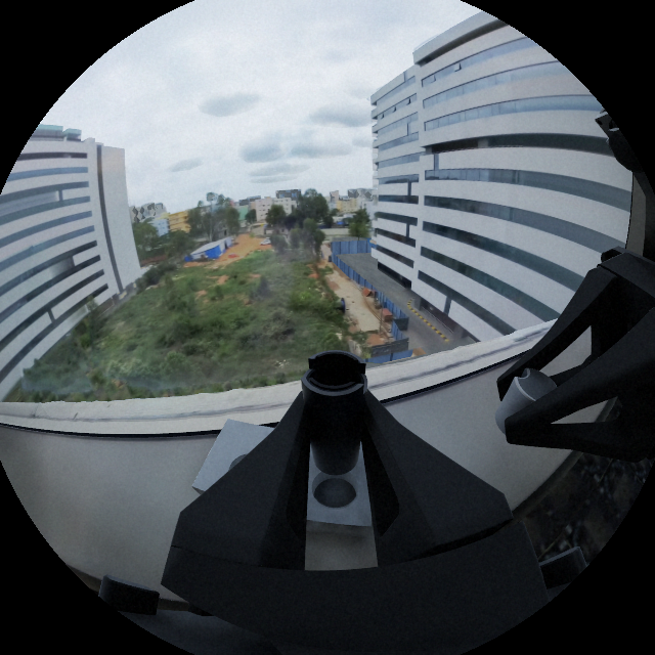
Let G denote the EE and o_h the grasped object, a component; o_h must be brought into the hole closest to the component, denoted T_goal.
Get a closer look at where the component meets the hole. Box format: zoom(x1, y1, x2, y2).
zoom(240, 310, 460, 530)
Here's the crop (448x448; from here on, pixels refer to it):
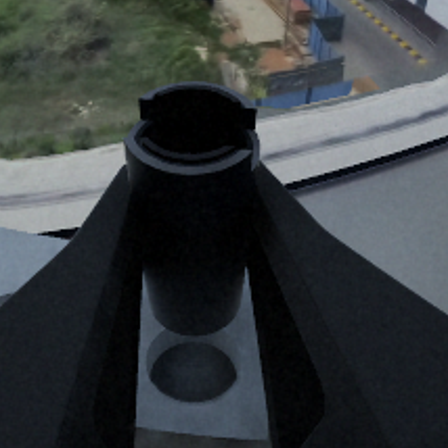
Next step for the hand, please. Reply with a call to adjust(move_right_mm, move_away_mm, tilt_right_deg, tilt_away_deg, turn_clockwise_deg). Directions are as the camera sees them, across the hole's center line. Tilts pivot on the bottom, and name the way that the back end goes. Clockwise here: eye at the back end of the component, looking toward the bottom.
adjust(-0.3, -12.7, 1, 1, 0)
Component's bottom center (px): (194, 297)
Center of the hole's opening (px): (193, 360)
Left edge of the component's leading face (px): (148, 296)
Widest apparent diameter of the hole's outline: 95 px
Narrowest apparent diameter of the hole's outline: 81 px
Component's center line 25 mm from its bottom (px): (194, 243)
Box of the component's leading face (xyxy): [148, 259, 241, 337]
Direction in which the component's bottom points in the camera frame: [0.03, 0.85, 0.52]
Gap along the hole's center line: 13.3 mm
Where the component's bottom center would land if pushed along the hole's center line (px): (194, 319)
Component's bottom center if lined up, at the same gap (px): (193, 340)
